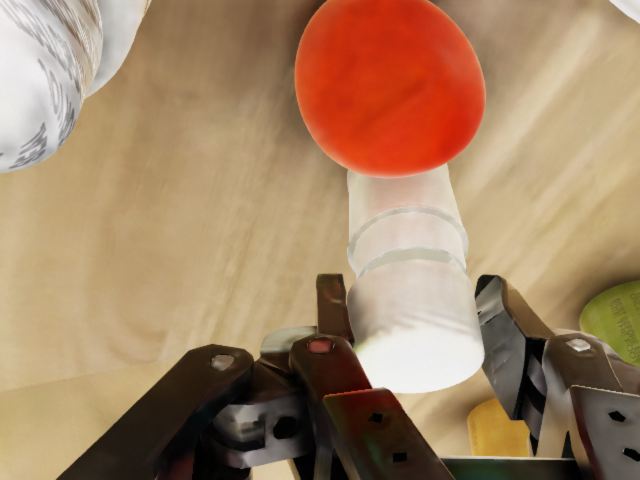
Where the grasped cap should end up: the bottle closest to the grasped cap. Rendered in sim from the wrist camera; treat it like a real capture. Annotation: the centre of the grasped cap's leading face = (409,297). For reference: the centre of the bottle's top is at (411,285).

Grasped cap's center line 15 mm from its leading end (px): (415,348)
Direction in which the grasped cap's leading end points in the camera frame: [-0.02, -0.77, 0.63]
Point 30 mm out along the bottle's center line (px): (423,383)
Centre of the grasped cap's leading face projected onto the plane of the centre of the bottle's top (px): (408,286)
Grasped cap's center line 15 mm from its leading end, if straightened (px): (414,344)

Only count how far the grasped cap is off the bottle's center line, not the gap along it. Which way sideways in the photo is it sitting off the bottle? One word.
left

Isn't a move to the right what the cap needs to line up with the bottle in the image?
Yes

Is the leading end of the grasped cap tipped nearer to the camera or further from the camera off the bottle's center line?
Nearer

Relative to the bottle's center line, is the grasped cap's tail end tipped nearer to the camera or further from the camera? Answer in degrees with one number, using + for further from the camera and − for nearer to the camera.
6.3

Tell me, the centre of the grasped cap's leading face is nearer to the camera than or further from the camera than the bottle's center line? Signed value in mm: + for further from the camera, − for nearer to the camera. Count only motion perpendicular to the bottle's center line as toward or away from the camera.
0.4

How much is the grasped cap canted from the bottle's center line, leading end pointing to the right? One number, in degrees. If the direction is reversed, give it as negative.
-0.7
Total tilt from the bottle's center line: 6.4 deg
